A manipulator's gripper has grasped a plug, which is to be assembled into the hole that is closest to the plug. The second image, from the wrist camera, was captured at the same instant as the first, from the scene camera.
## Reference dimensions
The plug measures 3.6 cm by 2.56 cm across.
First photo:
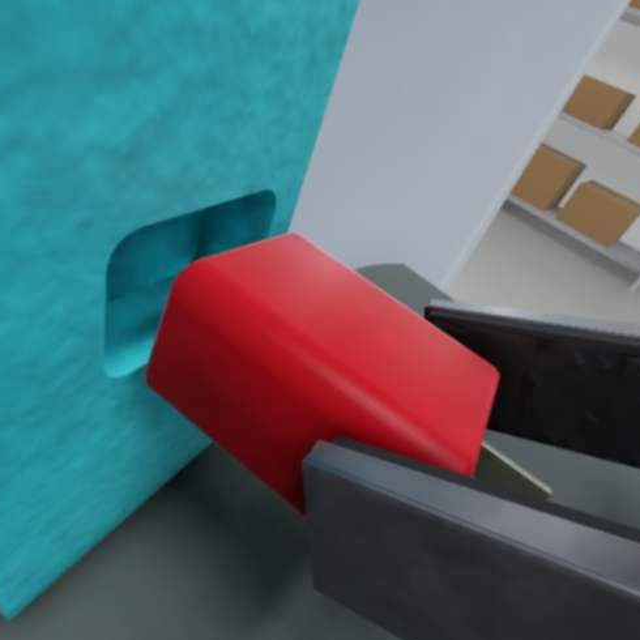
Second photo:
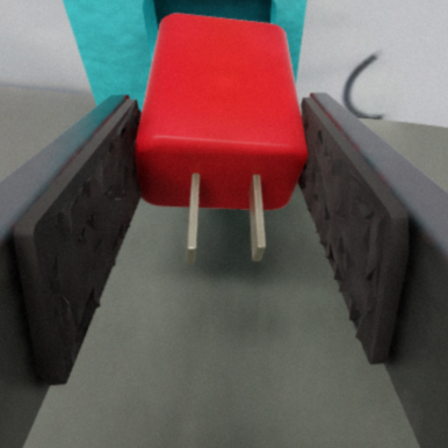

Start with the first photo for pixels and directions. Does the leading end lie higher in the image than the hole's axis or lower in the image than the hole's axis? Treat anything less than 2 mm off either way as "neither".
neither

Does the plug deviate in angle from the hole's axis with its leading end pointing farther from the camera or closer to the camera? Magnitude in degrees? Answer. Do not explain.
closer, 2.8°

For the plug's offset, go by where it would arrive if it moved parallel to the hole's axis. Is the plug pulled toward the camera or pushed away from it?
pushed

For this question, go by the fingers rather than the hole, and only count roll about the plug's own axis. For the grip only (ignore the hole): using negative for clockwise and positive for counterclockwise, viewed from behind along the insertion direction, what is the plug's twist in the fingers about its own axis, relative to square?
-6.5°

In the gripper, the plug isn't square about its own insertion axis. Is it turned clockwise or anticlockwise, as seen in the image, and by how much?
clockwise, 6.5°

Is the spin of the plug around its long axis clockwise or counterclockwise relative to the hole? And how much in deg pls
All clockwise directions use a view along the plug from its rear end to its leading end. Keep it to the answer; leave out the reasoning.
clockwise, 6.9°

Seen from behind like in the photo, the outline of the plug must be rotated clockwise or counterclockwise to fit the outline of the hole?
counterclockwise
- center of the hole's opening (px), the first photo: x=199, y=279
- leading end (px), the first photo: x=224, y=300
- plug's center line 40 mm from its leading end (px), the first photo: x=410, y=439
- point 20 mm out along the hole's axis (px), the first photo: x=291, y=342
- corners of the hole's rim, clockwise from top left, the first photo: x=106, y=237, x=282, y=184, x=249, y=302, x=103, y=388
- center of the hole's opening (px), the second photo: x=211, y=36
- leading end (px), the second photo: x=221, y=52
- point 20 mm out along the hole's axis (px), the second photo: x=208, y=76
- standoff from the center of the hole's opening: 0.0041 m
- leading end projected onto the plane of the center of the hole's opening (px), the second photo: x=221, y=45
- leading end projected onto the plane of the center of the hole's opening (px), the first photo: x=207, y=288

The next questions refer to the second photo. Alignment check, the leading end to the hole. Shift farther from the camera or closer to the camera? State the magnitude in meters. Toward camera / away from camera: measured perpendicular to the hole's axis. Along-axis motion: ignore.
closer, 0.0029 m

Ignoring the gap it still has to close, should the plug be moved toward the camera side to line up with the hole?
Yes

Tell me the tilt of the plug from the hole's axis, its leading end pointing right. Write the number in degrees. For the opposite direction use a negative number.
-0.8
